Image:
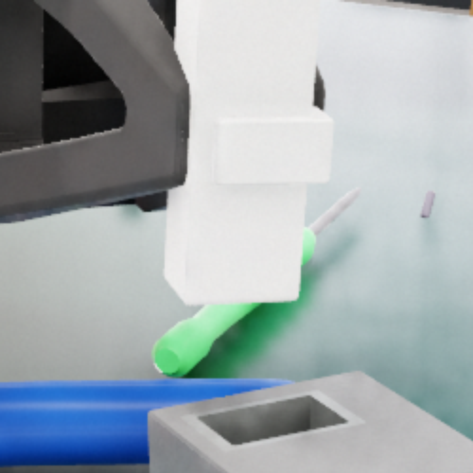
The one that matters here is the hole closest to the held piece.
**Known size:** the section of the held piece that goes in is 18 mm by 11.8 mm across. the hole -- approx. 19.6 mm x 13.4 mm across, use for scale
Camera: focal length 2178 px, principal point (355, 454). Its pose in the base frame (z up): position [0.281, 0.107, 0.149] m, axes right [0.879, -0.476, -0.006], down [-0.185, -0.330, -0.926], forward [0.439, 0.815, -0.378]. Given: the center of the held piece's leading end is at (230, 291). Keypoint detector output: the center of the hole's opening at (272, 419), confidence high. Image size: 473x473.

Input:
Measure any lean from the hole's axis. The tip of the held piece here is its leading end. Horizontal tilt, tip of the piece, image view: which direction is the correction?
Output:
Right

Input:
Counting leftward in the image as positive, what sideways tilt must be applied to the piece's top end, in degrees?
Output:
5°

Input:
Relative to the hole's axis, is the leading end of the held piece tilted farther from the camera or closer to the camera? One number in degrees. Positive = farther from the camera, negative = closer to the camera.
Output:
1

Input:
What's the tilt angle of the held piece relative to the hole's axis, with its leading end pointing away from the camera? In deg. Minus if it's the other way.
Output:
1

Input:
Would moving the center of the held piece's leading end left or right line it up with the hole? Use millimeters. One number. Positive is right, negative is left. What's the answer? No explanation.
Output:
5.9

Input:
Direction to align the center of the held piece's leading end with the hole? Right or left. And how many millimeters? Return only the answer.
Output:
right, 5.9 mm

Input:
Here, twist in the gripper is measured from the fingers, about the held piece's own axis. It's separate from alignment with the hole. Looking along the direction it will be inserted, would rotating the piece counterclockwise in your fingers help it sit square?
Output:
Yes

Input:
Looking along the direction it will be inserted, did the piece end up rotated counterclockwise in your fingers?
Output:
No

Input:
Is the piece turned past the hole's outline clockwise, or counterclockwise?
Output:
clockwise

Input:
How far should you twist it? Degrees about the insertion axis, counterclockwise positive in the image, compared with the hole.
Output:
+9

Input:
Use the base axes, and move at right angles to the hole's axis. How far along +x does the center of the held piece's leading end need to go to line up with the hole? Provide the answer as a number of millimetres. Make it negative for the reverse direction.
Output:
2.2

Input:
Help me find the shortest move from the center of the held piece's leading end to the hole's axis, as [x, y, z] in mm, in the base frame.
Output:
[2.2, -9.2, 0.0]

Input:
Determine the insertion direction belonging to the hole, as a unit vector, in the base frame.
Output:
[0.00, 0.00, -1.00]

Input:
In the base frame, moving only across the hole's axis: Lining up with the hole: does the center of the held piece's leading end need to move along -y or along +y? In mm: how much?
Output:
-y, 9.2 mm

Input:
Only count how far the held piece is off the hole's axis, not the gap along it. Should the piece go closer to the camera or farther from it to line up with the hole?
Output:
Closer

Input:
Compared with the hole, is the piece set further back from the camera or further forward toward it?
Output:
Further back

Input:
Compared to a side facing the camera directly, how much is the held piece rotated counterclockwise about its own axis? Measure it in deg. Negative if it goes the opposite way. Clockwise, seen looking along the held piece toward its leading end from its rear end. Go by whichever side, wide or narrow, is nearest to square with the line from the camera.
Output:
18

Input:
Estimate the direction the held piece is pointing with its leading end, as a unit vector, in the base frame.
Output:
[-0.07, 0.06, -1.00]
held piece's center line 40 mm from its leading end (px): (246, 30)
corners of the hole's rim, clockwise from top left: (195, 417), (309, 395), (350, 422), (233, 445)
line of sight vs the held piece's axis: 71 degrees
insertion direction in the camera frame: [0.01, 0.93, 0.38]
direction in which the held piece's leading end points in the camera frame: [-0.08, 0.92, 0.40]
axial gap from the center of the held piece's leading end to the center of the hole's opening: 18.1 mm
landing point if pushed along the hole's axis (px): (233, 403)
